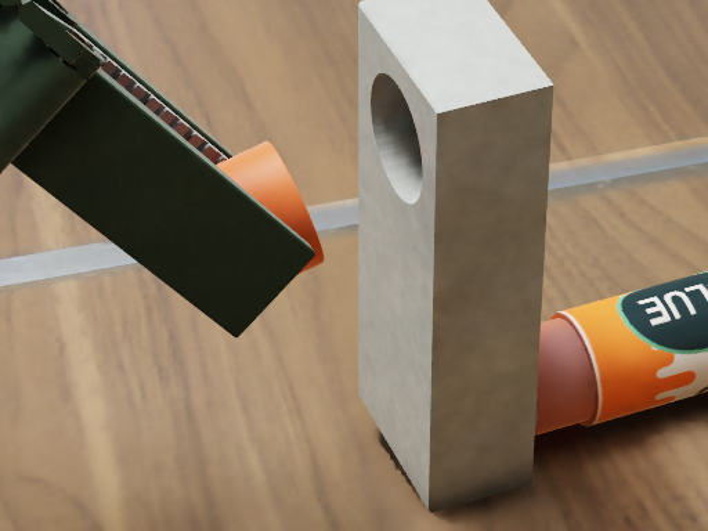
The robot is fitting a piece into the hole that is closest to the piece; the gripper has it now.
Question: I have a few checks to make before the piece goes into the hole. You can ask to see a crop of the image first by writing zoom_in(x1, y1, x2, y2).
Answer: zoom_in(170, 20, 490, 340)
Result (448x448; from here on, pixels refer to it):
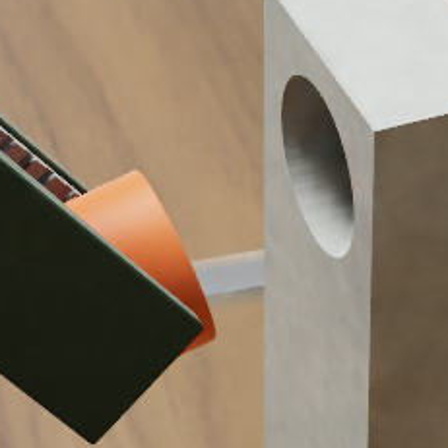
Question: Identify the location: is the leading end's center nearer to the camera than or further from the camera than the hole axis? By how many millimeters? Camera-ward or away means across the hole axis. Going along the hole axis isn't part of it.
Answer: nearer, 5.6 mm
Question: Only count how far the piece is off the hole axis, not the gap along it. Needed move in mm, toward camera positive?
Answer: -5.6 mm
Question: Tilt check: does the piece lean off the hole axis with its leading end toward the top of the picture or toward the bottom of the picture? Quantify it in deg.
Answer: up, 11°
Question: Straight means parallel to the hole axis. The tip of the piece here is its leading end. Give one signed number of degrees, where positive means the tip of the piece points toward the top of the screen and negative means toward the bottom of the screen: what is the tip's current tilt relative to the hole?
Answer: 11
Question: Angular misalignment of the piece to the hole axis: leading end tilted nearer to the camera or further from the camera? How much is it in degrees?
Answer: nearer, 9°
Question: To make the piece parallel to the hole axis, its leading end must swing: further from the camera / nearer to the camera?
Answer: further
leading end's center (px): (175, 254)
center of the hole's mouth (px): (317, 166)
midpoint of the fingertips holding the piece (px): (93, 316)
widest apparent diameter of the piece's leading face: 187 px
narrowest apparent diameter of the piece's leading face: 21 px
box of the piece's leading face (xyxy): [135, 169, 216, 339]
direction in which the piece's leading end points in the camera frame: [0.90, -0.42, 0.12]
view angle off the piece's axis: 84°
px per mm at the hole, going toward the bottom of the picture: 6.7
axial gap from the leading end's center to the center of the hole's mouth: 26.1 mm
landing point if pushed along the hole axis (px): (341, 213)
